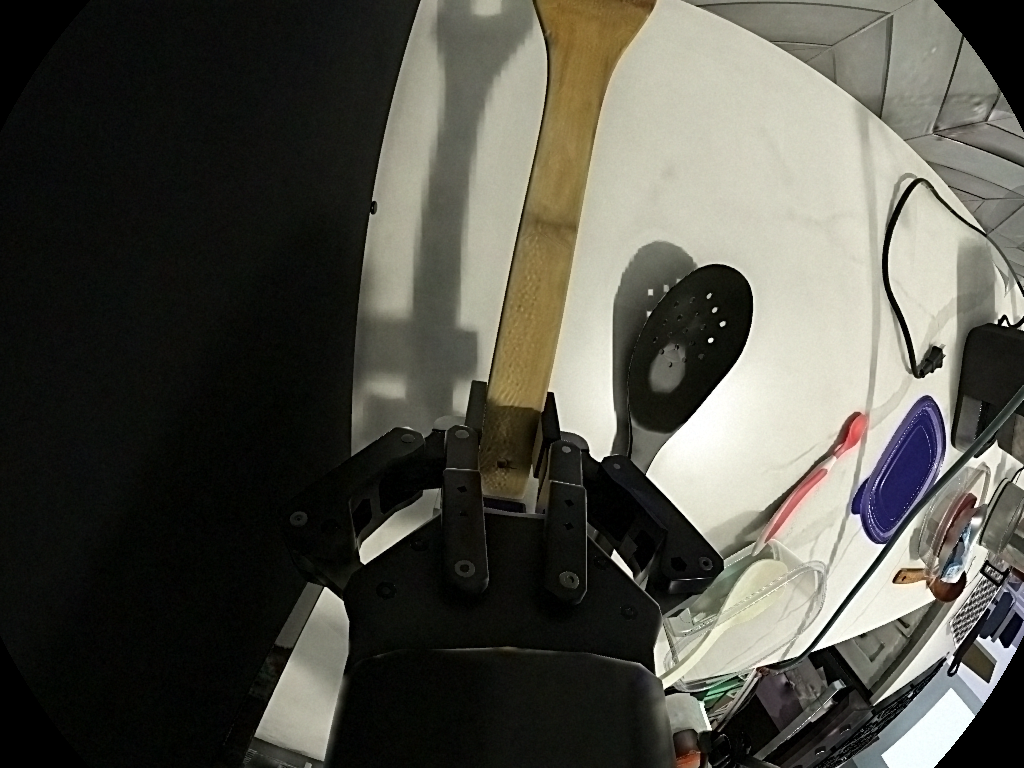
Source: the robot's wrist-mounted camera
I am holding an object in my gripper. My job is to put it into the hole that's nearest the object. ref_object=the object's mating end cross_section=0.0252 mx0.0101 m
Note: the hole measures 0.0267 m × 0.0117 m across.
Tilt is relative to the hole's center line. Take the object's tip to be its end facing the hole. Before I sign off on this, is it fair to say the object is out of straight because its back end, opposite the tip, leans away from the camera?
No
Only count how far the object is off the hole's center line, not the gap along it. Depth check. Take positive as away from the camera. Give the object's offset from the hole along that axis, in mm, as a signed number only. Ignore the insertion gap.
+8.7
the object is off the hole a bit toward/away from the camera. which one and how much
away, 8.7 mm
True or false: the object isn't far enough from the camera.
False
